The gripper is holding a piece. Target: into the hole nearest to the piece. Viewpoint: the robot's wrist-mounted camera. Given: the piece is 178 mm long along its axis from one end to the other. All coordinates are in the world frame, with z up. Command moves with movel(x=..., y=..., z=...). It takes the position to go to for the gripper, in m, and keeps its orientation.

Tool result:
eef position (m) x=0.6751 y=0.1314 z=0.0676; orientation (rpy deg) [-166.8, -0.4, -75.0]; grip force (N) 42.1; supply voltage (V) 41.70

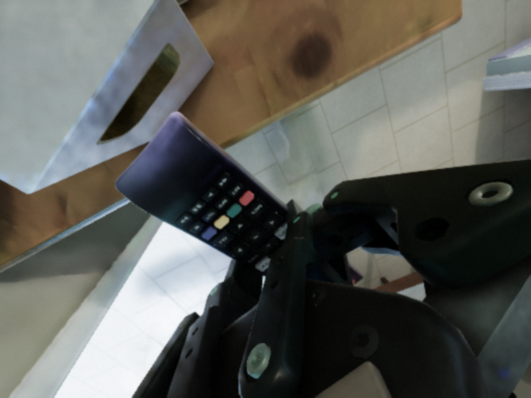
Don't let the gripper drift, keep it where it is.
movel(x=0.6751, y=0.1314, z=0.0676)

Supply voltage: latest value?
41.70 V
